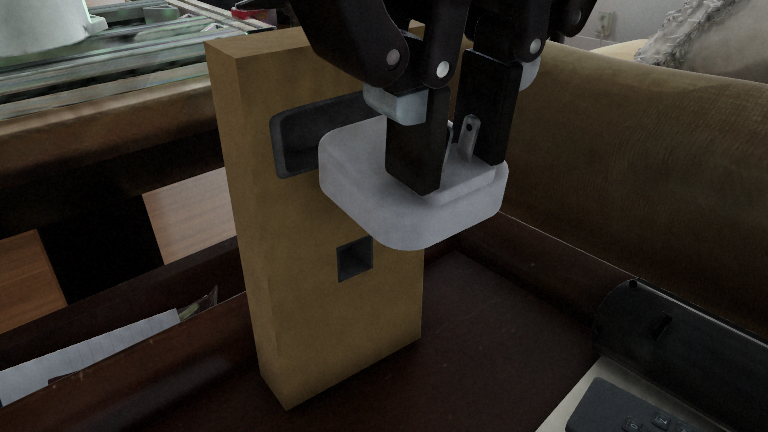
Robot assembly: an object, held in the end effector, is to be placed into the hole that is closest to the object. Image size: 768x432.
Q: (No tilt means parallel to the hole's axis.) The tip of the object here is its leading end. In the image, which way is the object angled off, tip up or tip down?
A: Tip up
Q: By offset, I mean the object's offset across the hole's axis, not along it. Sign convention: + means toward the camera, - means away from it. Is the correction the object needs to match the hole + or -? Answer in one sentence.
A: The correction is +.
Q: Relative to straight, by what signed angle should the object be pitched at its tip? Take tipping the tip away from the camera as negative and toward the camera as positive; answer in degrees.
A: -5°
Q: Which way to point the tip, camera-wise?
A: Away from the camera.
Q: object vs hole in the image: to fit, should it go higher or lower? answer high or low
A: high
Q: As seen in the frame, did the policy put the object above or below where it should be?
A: Below
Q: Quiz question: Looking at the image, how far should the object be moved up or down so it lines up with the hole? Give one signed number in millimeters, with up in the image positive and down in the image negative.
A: +1.4 mm
